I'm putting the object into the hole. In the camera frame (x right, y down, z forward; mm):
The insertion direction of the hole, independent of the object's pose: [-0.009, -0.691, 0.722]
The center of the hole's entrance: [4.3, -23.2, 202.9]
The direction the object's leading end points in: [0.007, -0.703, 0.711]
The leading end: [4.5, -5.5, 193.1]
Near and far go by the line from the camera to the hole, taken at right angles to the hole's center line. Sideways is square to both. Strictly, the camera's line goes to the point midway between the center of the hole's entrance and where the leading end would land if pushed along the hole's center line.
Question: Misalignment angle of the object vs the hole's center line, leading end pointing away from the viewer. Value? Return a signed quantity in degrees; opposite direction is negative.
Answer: -0.9
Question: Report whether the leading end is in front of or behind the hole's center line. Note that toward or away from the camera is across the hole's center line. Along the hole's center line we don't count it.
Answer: behind
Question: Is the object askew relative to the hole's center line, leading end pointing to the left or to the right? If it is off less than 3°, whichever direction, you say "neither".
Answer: neither
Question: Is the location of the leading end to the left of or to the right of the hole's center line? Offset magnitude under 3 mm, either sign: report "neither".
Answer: neither
